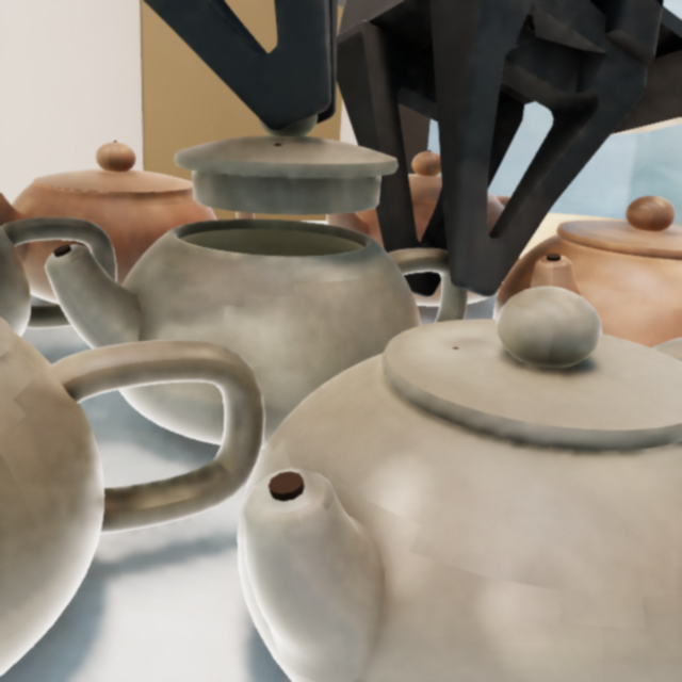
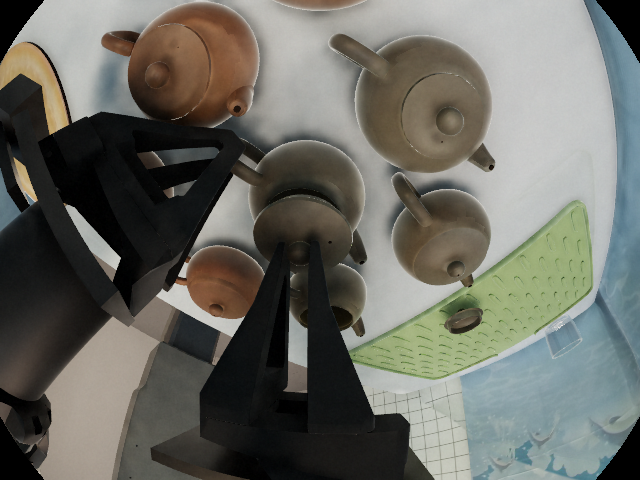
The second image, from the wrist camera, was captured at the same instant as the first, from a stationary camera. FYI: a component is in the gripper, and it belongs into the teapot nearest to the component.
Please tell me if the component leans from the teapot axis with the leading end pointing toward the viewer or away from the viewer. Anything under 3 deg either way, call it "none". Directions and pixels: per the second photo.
none
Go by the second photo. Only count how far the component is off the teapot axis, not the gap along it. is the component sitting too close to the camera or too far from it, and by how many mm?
too close to the camera, 4 mm
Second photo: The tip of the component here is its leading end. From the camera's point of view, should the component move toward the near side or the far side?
Toward the far side.
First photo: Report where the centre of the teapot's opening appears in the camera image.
[273, 236]
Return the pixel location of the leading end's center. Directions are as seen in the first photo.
[286, 201]
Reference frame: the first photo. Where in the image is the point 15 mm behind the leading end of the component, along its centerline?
[287, 136]
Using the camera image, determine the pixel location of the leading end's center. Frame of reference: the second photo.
[303, 227]
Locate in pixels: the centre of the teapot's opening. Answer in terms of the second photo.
[302, 223]
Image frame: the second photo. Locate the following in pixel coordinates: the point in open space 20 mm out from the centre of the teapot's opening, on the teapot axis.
[299, 246]
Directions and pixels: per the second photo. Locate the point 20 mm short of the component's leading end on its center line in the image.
[300, 254]
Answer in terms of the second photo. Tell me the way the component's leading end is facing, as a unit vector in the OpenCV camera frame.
[0.04, -0.68, 0.73]
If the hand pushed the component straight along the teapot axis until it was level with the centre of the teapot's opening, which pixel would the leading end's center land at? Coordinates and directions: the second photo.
[305, 217]
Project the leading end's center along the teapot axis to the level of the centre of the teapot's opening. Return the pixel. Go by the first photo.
[285, 239]
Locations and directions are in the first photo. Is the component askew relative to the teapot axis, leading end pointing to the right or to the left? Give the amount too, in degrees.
right, 1 deg
